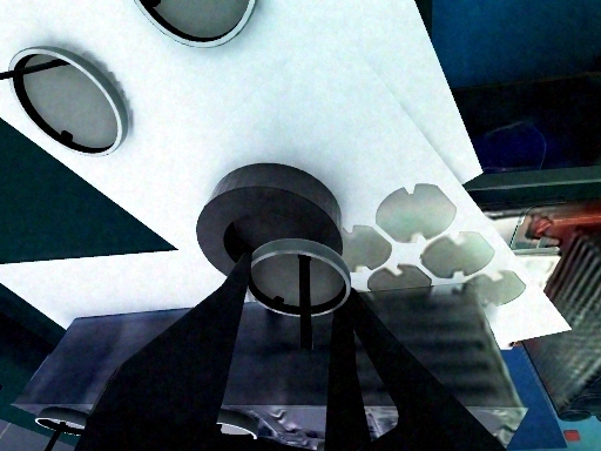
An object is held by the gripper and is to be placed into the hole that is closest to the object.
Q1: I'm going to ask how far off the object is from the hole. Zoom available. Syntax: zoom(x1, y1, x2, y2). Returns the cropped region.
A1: zoom(150, 110, 420, 380)
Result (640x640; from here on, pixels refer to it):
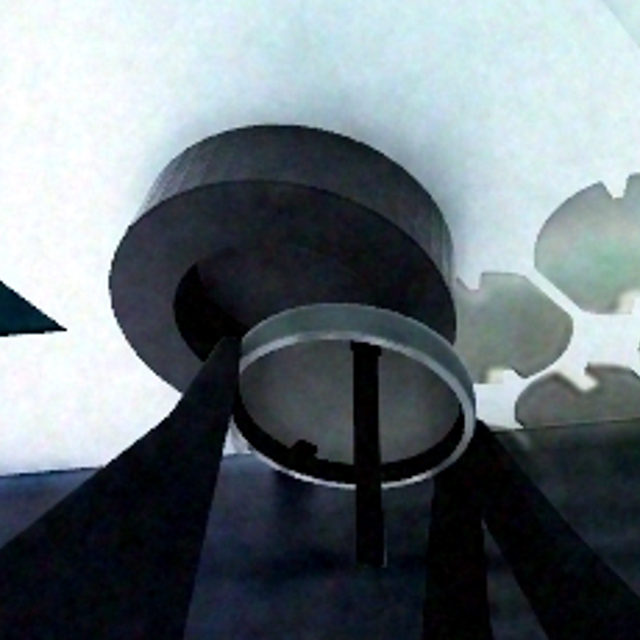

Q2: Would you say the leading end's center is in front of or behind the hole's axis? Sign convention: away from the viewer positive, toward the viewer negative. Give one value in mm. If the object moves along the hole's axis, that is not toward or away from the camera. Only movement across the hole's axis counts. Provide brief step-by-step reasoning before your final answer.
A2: Leading end at (350, 382), hole at (280, 327)
Gap along the axis ≈ 22.0 mm
Pushed straight in, it lands at (361, 305)
Its miss has a component of 36.3 px toward the viewer
Scale that way ≈ 3.11 px/mm
Offset = 36.3 / 3.11 = 11.7 mm
Final answer: -11.7

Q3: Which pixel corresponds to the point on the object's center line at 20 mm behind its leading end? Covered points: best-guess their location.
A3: (339, 471)

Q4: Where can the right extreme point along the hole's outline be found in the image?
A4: (387, 347)

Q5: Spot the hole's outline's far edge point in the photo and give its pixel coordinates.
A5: (271, 393)

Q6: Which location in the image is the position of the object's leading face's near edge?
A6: (372, 300)

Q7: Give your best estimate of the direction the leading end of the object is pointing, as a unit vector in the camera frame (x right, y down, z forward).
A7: [0.10, -0.66, 0.74]

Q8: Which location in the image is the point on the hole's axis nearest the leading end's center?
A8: (262, 403)

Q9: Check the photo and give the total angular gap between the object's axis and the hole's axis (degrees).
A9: 0 deg
